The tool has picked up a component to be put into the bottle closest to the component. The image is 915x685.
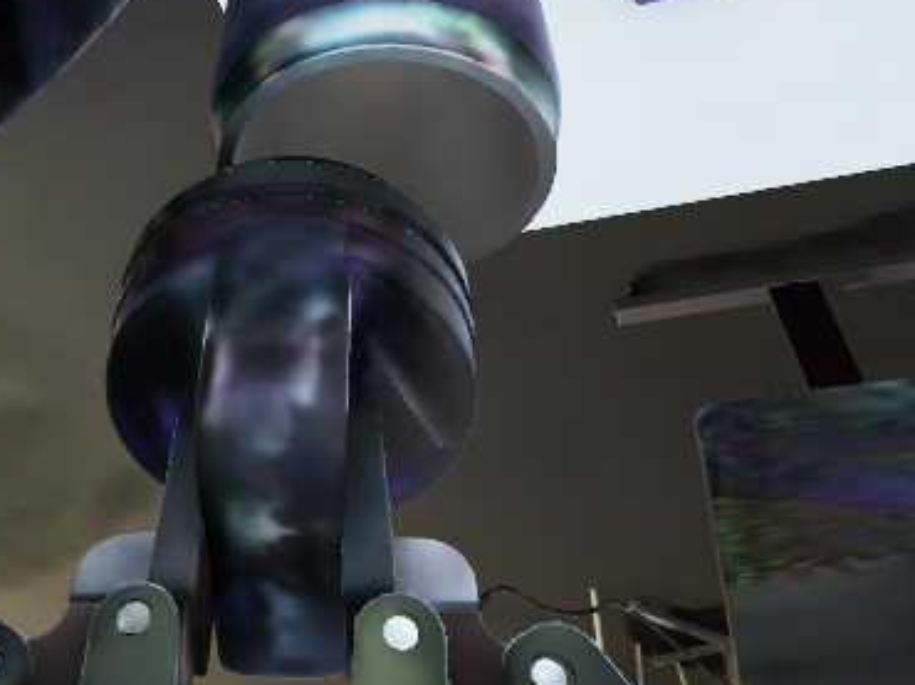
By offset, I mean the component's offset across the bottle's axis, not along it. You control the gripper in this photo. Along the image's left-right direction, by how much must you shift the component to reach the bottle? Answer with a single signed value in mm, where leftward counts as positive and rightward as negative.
-19.6 mm
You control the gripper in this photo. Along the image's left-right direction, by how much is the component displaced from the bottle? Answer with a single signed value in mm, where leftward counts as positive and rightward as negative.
+19.6 mm
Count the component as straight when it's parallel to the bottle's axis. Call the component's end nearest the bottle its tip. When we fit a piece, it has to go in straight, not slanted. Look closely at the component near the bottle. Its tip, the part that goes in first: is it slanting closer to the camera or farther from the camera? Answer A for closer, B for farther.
B
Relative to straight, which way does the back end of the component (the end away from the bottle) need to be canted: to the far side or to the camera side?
Far side
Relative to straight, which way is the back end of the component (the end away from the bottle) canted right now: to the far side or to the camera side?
Camera side
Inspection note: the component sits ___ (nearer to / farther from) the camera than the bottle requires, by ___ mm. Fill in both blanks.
Farther from, 18.8 mm
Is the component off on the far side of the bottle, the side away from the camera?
Yes
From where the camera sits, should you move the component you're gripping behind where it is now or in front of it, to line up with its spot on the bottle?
In front
